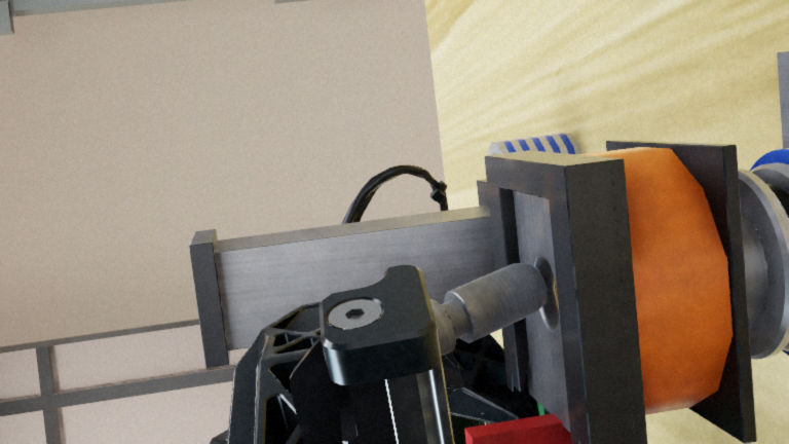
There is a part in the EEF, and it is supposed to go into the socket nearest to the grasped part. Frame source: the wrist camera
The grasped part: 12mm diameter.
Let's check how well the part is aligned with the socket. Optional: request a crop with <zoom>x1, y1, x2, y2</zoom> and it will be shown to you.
<zoom>410, 170, 590, 350</zoom>
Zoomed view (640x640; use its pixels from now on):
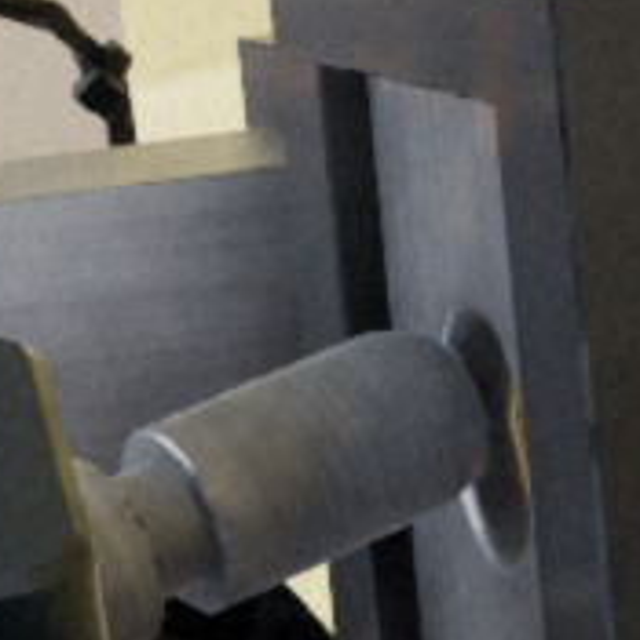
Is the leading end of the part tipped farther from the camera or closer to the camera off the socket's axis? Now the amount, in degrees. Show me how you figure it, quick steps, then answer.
If it were straight, the part would be seen about 74° from end-on
It's seen about 61° from end-on
Its rear end leans 74 - 61 = 13° closer to the camera, so its leading end points farther from the camera
Final answer: farther, 13°
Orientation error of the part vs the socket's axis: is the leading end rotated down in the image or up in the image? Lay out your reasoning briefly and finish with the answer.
Leading end at (441, 404)
20 mm back along its center line: (176, 521)
If it were straight, that would be at (132, 448)
The difference has a component of 77.5 px down in the image
At about 16.29 px/mm, that's 77.5 / 16.29 = 4.8 mm
Its rear end leans asin(4.8 / 20) = 14° that way, so its leading end points up in the image
Final answer: up
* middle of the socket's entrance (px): (483, 437)
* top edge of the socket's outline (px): (462, 308)
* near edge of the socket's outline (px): (522, 432)
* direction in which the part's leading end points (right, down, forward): [0.86, -0.33, 0.39]
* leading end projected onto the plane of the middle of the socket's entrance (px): (476, 399)
